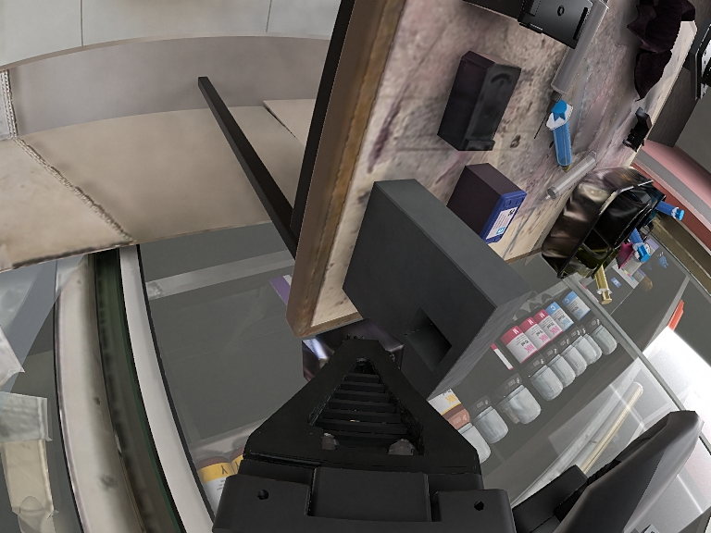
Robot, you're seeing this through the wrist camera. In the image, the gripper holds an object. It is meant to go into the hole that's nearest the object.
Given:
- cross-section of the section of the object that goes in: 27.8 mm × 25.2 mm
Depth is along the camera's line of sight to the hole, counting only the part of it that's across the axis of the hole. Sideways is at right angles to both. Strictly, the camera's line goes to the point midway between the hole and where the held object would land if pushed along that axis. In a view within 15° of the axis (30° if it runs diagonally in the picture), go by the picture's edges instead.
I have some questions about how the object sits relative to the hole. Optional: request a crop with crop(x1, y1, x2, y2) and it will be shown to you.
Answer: crop(330, 240, 510, 420)
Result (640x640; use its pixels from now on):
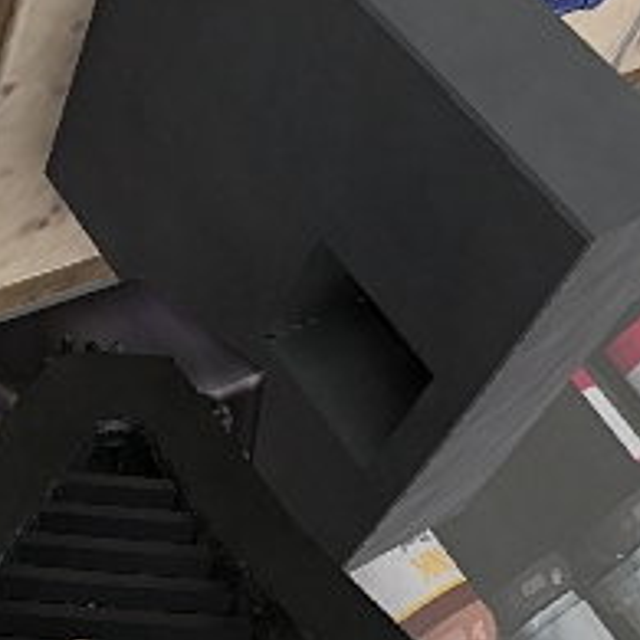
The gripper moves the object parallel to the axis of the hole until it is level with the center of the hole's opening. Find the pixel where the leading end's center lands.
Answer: (347,331)
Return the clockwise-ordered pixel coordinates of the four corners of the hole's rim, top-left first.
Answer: (319,235), (434,376), (365,472), (264,339)
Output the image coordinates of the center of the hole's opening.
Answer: (343,356)
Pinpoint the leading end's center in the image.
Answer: (192,393)
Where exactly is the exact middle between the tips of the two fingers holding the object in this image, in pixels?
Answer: (107,431)
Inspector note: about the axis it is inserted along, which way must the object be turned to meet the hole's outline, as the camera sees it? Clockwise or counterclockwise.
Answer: clockwise
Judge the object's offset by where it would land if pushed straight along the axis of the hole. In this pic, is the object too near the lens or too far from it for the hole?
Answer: Too near
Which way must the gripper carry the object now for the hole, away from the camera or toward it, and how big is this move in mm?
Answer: Away from the camera, 3.3 mm.
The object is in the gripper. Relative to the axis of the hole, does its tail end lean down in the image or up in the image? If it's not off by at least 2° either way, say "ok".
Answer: ok
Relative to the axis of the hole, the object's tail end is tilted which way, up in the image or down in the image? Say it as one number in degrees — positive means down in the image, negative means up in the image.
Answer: 1
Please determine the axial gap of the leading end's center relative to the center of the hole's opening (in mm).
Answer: 29.7 mm
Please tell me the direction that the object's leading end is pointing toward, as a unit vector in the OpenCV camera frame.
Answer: [0.82, -0.19, 0.54]
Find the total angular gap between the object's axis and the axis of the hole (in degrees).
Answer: 2°
